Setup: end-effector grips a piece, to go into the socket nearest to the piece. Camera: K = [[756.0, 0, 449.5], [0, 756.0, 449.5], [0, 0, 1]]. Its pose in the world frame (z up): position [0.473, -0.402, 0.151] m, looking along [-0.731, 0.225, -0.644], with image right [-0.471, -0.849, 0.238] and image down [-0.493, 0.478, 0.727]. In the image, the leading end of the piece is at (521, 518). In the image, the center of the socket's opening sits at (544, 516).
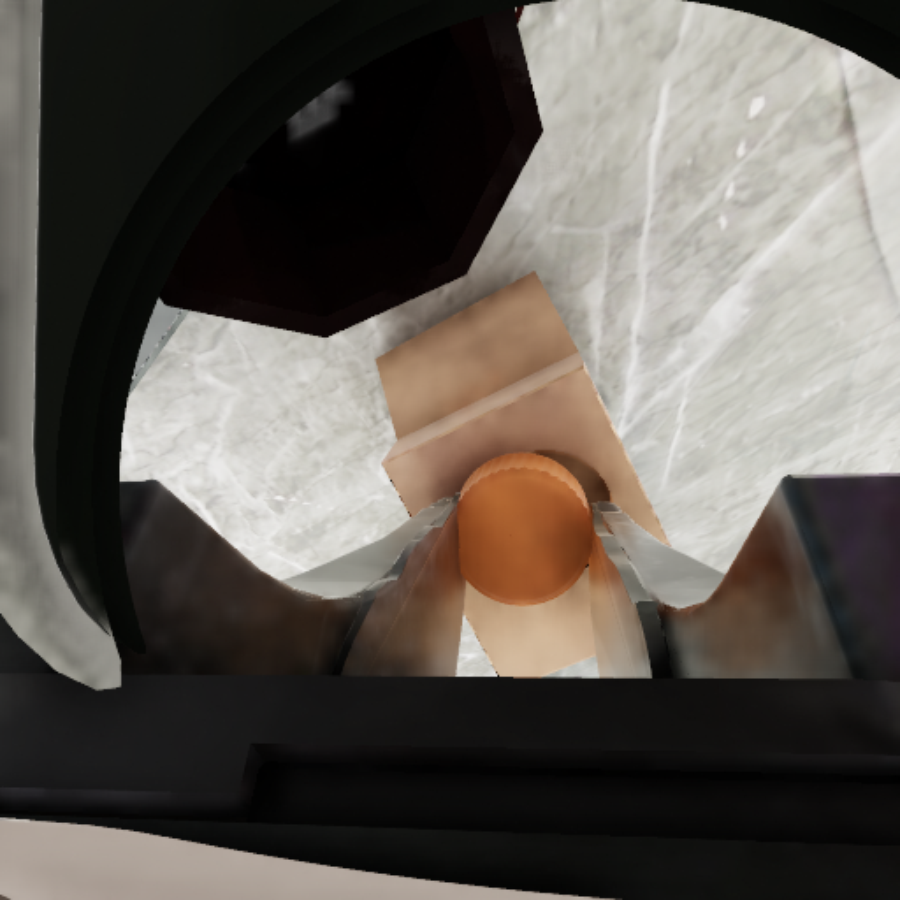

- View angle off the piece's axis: 15°
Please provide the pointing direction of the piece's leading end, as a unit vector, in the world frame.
[-0.69, 0.05, -0.73]
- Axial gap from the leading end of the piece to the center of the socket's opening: 2 mm
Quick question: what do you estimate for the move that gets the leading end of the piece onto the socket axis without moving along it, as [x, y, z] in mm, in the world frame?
[-1.9, -4.1, 1.6]
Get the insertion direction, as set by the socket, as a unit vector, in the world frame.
[-0.63, 0.00, -0.78]
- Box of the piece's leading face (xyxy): [455, 452, 589, 582]
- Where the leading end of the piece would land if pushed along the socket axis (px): (521, 515)
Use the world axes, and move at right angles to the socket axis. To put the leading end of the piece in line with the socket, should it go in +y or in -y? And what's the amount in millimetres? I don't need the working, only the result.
-y, 4 mm
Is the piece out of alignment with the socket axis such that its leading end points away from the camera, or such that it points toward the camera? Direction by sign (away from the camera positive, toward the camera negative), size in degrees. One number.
5
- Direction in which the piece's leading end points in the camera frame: [0.11, -0.17, 0.98]
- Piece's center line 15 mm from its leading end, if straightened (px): (520, 545)
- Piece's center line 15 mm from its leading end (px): (520, 538)
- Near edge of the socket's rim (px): (545, 450)
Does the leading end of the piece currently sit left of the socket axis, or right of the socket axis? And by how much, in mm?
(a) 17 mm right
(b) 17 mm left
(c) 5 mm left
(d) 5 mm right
c
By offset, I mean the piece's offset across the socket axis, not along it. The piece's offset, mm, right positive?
-5 mm
